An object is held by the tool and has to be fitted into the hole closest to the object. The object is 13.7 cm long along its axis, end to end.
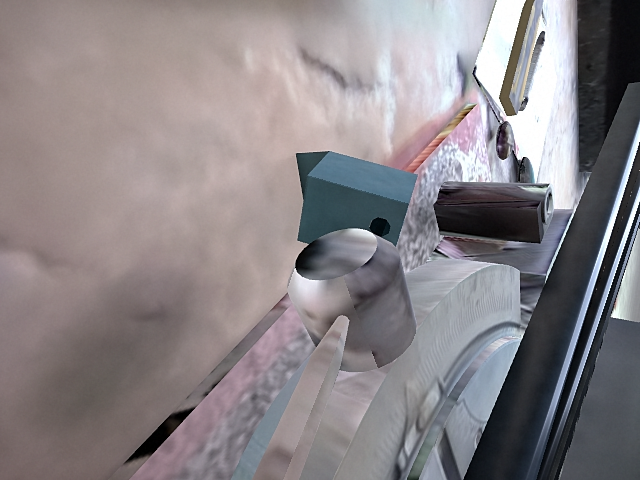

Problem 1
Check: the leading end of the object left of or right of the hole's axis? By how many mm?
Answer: Right, 0.3 mm
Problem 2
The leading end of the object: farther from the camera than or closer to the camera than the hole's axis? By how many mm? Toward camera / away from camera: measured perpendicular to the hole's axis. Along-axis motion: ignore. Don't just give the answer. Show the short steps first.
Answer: Leading end at [343, 320], hole at [379, 227]
Gap along the axis ≈ 70.3 mm
Pushed straight in, it lands at [382, 222]
Its miss has a component of 5.3 px closer to the camera
Scale that way ≈ 1.96 px/mm
Offset = 5.3 / 1.96 = 2.7 mm
Answer: Closer, 2.7 mm
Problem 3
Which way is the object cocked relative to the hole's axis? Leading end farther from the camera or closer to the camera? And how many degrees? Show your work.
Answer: If it were straight, the object would be seen about 42° from end-on
It's seen about 38° from end-on
Its back end leans 42 - 38 = 4° closer to the camera, so its leading end points farther from the camera
Answer: Farther, 4 degrees
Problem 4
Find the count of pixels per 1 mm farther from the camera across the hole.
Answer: 1.9
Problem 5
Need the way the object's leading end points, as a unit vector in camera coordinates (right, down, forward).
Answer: [0.29, -0.41, 0.87]
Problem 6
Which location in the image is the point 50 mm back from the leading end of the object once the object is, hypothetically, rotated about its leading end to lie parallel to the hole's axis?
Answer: [285, 465]
